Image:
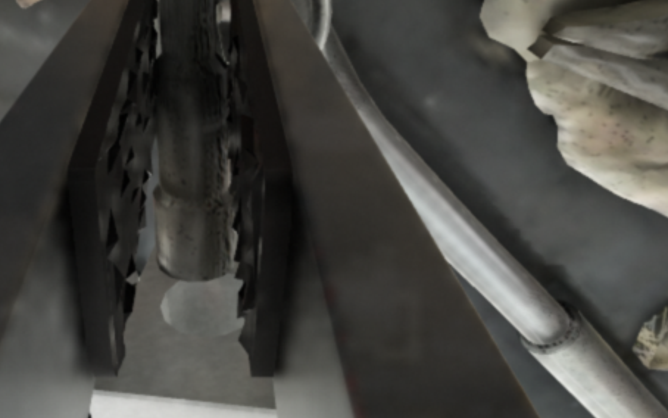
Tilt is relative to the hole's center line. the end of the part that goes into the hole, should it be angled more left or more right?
right

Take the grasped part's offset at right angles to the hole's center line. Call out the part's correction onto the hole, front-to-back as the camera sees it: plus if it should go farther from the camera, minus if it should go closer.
+5.0 mm

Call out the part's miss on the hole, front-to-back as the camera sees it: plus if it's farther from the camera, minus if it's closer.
-5.0 mm

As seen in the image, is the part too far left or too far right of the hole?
Too far left

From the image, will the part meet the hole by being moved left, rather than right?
No
